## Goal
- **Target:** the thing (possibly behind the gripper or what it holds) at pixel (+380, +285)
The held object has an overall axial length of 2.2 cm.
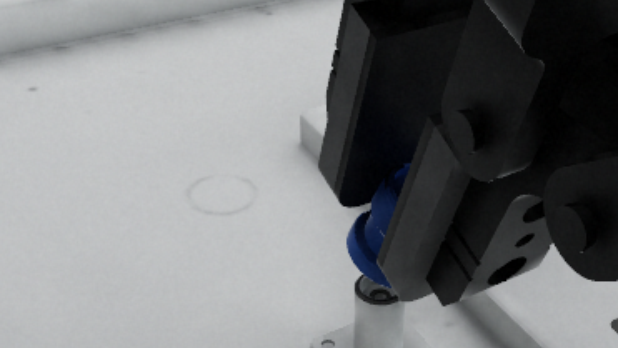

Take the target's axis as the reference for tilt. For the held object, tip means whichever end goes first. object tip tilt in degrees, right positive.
-21
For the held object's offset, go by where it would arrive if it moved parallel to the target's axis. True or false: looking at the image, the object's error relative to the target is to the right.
True
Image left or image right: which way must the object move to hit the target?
Image left
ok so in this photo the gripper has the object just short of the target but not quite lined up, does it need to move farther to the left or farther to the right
farther to the left
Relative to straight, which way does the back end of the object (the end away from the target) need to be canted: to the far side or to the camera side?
Far side
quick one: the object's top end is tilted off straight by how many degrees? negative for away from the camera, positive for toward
+10°
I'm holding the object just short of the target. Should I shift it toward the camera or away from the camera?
I should shift it toward the camera.
